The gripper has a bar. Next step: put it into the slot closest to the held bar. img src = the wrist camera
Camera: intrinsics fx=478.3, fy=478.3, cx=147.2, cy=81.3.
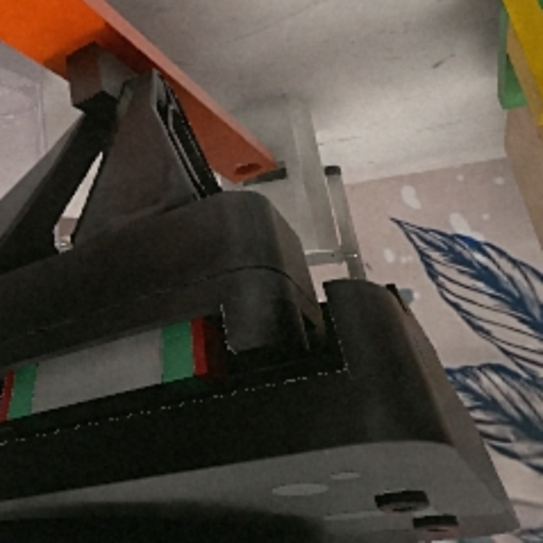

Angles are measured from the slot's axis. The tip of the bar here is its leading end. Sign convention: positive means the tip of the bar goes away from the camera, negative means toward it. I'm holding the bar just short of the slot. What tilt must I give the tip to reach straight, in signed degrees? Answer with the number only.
-6
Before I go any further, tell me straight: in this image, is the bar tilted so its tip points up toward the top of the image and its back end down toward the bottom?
No
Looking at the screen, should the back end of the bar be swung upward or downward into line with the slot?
downward
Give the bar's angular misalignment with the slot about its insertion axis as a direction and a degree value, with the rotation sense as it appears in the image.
anticlockwise 12 deg
